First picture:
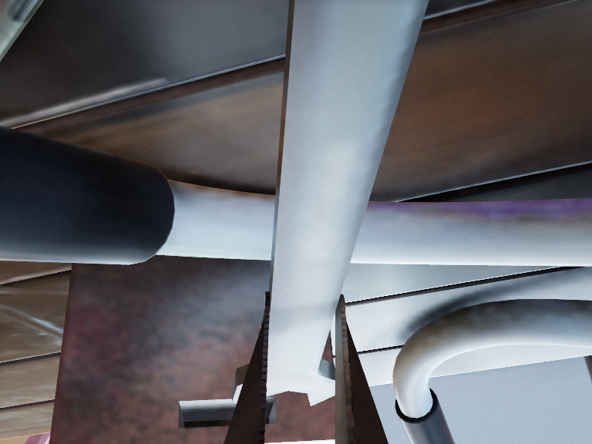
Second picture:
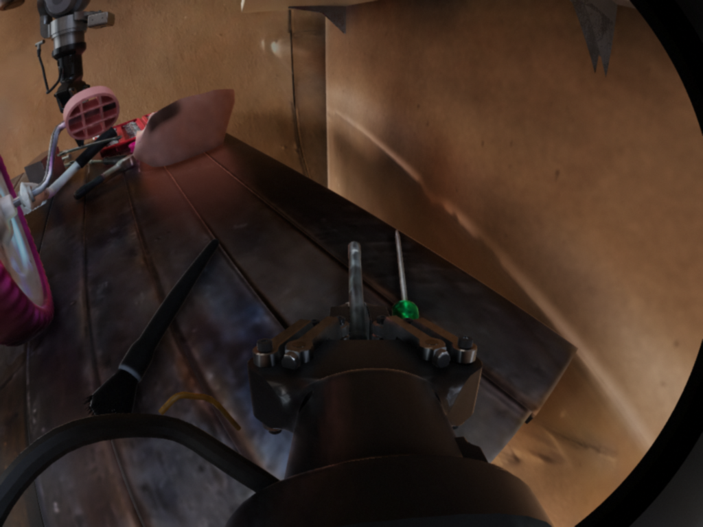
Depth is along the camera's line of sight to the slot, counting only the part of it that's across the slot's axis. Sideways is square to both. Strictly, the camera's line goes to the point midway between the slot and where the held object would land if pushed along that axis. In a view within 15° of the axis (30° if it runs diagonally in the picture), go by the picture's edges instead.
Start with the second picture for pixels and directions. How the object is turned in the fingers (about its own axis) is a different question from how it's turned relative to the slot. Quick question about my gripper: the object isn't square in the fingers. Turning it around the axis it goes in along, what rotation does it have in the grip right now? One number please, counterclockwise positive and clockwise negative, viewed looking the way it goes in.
5°
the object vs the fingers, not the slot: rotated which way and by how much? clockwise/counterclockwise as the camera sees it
counterclockwise, 5°
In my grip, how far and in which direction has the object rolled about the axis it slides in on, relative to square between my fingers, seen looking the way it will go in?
5° counterclockwise
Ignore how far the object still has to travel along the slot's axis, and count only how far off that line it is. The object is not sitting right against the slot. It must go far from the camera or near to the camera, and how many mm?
Far from the camera, by 14 mm.
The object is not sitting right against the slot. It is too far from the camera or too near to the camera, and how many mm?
Too near to the camera, by 14 mm.
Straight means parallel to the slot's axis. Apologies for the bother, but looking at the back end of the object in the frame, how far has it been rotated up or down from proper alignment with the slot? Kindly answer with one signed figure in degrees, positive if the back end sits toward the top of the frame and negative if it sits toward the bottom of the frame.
-3°
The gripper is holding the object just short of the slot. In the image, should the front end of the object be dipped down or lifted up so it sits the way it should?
down
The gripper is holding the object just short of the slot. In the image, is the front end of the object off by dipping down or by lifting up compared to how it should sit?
up
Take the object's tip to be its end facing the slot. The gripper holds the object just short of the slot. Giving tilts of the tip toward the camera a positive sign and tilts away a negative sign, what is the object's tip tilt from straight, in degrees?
+2°
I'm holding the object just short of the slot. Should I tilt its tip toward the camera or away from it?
Away from the camera.
